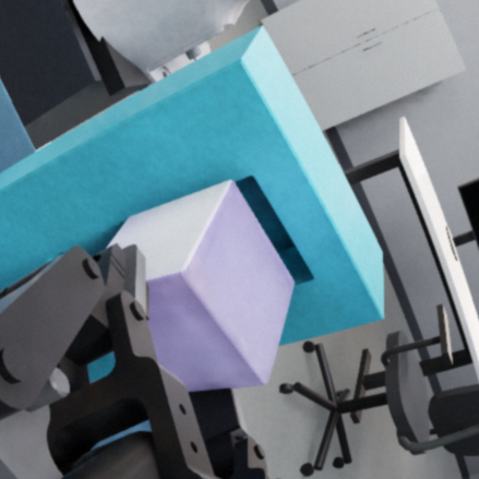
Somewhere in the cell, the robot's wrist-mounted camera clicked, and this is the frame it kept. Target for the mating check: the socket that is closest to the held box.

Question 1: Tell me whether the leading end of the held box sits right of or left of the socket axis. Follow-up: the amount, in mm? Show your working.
Leading end at [211, 248], socket at [228, 249]
Gap along the axis ≈ 2.4 mm
Pushed straight in, it lands at [212, 244]
Its miss has a component of 16.6 px left
Scale that way ≈ 2.54 px/mm
Offset = 16.6 / 2.54 = 6.5 mm
=> left, 6.5 mm
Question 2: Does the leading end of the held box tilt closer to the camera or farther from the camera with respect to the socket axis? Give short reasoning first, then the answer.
If it were straight, the held box would be seen about 41° from end-on
It's seen about 44° from end-on
Its rear end leans 44 - 41 = 3° farther from the camera, so its leading end points closer to the camera
=> closer
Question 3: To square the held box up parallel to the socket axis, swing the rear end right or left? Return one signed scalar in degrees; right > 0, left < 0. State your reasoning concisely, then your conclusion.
Leading end at [211, 248]
50 mm back along its center line: [164, 343]
If it were straight, that would be at [172, 342]
The difference has a component of 7.6 px left
At about 3.12 px/mm, that's 7.6 / 3.12 = 2.4 mm
Its rear end leans asin(2.4 / 50) = 3° that way, so its leading end points right
=> 3
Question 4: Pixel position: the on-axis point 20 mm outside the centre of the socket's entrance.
[216, 283]
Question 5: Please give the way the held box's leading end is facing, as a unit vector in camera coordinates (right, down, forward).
[0.31, -0.51, 0.80]
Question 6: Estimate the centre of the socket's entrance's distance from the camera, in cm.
20.4 cm
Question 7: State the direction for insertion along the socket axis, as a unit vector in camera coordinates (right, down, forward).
[0.25, -0.49, 0.83]
